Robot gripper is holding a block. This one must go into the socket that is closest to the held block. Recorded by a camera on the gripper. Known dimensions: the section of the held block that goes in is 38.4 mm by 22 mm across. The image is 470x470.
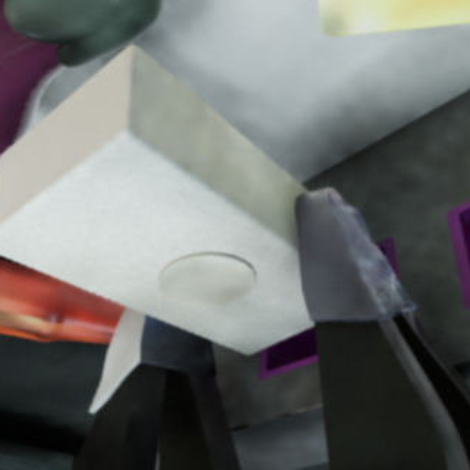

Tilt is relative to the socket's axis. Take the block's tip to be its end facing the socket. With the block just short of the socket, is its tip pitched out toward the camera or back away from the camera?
Back away from the camera
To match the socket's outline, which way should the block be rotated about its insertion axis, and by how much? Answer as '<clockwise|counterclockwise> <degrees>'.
clockwise 6
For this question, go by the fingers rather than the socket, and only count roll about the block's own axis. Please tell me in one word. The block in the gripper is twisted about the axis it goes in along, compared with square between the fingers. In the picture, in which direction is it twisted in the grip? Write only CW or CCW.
CCW
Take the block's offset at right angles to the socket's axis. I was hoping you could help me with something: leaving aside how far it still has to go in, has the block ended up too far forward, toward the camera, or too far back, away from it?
forward
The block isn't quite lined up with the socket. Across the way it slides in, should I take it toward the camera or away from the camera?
away
